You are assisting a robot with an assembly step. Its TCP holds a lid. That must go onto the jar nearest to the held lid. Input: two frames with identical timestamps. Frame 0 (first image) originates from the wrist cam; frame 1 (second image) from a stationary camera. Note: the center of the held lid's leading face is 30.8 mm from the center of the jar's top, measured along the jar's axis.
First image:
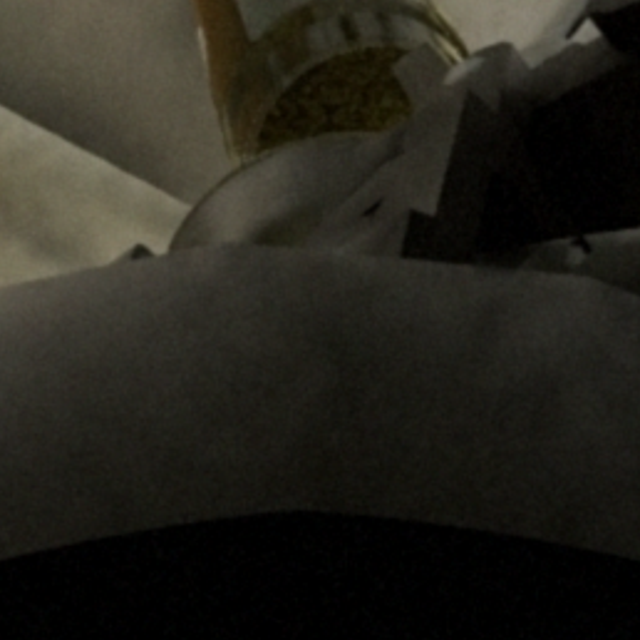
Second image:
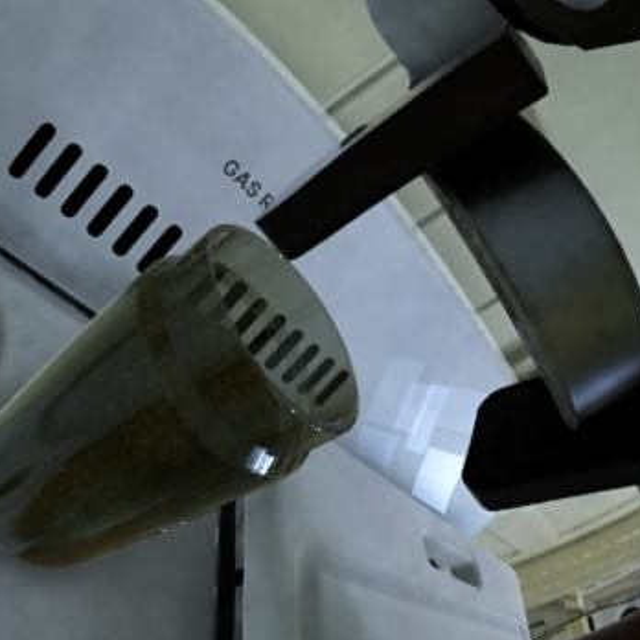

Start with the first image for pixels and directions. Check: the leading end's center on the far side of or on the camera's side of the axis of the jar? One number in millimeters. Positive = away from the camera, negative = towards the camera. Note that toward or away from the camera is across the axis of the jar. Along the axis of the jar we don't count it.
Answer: -4.2
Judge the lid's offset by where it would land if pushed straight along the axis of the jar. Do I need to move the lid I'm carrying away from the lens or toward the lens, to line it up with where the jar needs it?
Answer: I need to move it away from the lens.
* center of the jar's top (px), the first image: [370, 152]
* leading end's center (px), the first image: [333, 280]
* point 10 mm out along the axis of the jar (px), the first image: [385, 186]
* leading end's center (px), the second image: [493, 285]
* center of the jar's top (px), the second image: [292, 321]
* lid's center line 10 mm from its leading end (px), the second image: [550, 248]
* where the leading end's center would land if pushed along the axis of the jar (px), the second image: [323, 386]
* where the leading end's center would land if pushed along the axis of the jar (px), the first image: [295, 157]
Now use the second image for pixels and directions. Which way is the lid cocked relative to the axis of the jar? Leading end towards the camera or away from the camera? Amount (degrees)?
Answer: 1° towards
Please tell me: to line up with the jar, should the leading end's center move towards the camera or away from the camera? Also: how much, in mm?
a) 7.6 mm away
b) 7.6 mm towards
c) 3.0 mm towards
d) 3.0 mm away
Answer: d
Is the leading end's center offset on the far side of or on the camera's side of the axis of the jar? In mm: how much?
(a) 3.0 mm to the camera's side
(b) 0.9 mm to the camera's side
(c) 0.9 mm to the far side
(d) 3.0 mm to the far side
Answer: a
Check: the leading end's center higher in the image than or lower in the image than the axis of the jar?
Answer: lower
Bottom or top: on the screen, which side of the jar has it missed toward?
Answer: bottom
